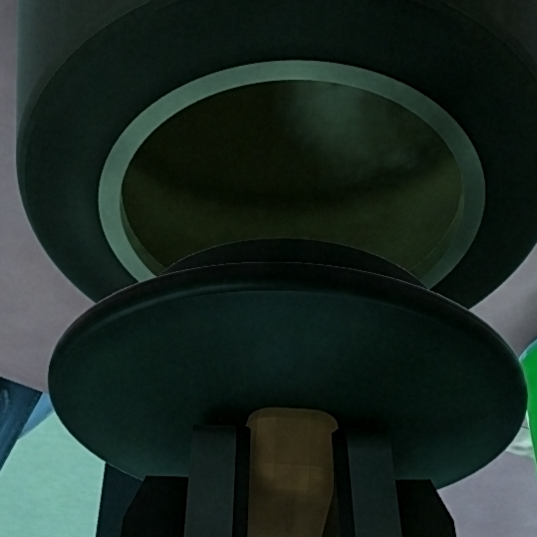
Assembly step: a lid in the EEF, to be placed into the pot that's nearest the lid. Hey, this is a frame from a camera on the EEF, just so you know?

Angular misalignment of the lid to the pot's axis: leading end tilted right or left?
Right
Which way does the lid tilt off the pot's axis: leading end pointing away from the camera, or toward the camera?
Toward
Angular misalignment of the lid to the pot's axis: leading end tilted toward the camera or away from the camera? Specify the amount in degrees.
Toward, 4°
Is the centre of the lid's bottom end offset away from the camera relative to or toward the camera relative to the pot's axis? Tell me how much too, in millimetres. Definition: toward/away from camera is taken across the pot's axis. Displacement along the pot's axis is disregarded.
Toward, 2.6 mm
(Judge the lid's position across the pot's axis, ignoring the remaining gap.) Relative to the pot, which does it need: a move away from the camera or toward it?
away
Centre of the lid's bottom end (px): [290, 331]
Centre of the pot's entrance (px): [293, 217]
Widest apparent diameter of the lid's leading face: 308 px
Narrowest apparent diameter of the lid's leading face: 168 px
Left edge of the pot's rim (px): [120, 221]
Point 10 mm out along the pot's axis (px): [294, 264]
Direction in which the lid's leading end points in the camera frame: [0.04, -0.78, 0.62]
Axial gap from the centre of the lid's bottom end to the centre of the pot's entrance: 24.4 mm
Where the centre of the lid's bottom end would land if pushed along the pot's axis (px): [287, 205]
